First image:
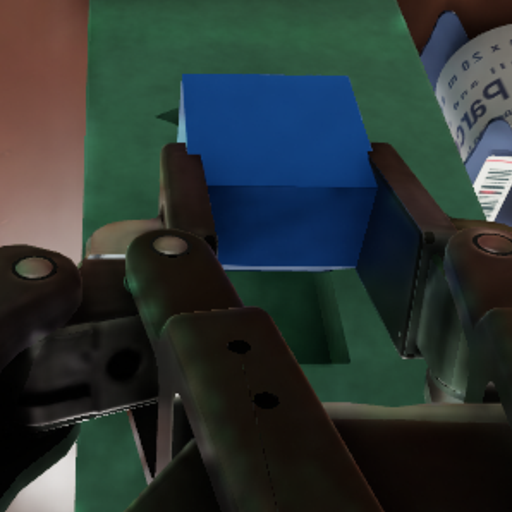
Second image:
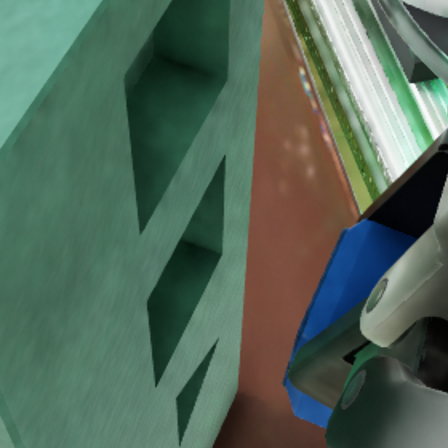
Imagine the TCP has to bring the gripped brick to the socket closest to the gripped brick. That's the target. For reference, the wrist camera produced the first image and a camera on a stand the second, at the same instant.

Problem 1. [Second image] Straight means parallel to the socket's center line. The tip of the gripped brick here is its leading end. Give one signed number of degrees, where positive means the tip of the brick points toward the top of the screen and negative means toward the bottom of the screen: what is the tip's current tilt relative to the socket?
2
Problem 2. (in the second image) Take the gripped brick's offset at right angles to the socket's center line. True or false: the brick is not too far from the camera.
True
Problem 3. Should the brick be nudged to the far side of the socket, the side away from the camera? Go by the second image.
Yes
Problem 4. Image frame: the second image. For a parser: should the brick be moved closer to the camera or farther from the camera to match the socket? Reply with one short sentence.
It should be moved farther from the camera.
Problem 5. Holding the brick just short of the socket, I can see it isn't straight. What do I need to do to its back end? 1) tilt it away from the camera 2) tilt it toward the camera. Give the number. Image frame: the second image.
2
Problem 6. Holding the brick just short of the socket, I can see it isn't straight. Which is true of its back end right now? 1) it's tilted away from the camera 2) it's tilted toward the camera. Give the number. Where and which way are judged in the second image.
1
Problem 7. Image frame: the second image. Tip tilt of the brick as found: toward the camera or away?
As found, the tip is tilted 2° toward the camera.
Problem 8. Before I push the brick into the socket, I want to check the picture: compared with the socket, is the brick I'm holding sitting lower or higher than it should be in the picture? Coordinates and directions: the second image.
higher
